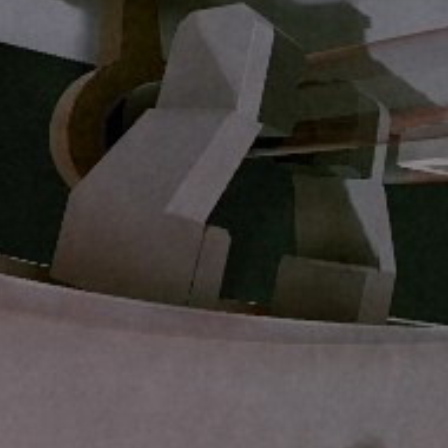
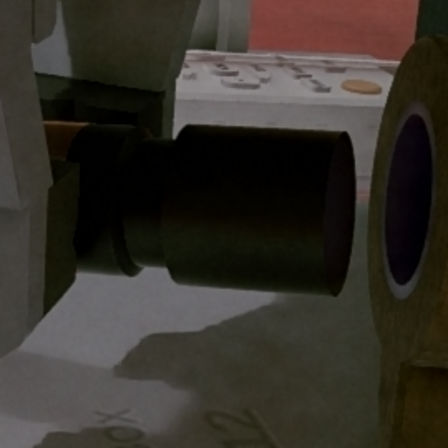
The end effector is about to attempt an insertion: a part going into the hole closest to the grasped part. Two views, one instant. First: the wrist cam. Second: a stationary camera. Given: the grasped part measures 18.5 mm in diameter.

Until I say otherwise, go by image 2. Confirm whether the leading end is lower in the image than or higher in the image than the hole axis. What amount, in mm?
lower, 2 mm
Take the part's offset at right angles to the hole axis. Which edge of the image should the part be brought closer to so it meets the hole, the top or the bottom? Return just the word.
top
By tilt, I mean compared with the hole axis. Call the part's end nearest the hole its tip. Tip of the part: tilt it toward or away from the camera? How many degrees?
Away, 23°
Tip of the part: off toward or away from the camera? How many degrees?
Toward, 23°
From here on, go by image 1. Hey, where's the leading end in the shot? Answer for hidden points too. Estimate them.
[154, 124]
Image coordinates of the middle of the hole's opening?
[144, 135]
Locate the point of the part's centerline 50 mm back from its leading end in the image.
[354, 96]
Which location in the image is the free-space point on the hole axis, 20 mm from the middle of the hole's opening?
[178, 132]
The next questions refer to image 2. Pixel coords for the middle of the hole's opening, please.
[407, 199]
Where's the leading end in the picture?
[340, 214]
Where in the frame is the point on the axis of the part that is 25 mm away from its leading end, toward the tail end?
[129, 200]
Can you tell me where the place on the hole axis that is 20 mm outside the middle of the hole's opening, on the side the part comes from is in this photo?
[232, 184]
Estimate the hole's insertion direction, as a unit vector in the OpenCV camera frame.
[0.98, 0.08, 0.16]
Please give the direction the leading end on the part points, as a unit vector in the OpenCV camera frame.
[0.97, 0.06, -0.24]
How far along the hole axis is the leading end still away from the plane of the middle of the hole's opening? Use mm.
8 mm
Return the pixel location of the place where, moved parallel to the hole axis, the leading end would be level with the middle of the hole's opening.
[406, 219]
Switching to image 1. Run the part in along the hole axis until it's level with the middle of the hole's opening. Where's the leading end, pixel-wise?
[142, 125]
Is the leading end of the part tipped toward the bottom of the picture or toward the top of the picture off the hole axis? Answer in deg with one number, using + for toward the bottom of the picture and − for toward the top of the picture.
1
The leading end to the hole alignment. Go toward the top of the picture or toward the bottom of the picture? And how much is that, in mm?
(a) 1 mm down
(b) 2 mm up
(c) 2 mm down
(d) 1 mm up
c
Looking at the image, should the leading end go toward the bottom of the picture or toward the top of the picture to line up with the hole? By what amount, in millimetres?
down, 2 mm
